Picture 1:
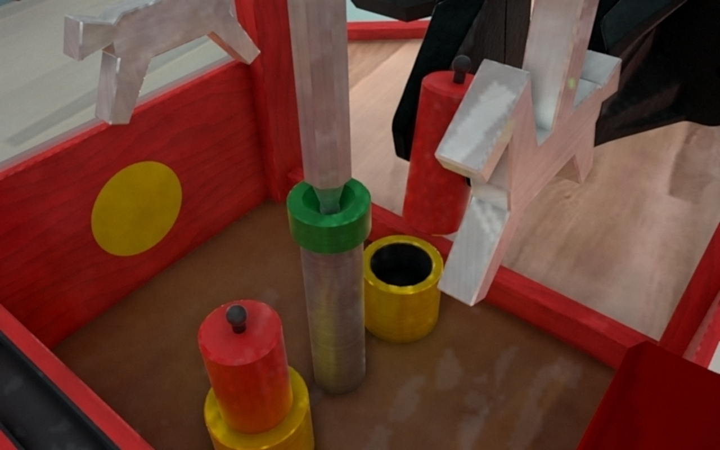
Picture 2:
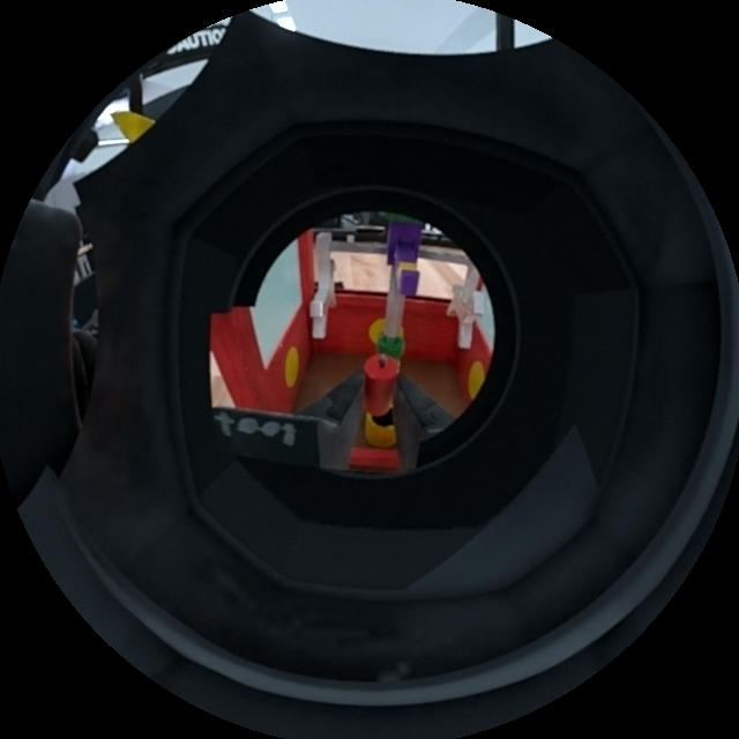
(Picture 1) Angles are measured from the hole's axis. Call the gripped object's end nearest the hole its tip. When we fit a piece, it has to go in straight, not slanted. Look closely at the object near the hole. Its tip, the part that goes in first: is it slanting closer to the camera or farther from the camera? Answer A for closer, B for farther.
A
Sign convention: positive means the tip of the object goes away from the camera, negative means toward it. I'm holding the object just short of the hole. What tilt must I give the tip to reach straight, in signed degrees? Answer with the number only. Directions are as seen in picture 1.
9
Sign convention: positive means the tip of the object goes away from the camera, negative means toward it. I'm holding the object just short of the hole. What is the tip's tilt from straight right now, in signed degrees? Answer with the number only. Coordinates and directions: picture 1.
-9
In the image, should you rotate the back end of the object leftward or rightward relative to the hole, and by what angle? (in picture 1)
Leftward, 5°
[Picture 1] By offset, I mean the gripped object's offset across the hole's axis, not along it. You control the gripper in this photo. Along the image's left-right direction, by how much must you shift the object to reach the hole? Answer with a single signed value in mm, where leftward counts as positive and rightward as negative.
+6.5 mm
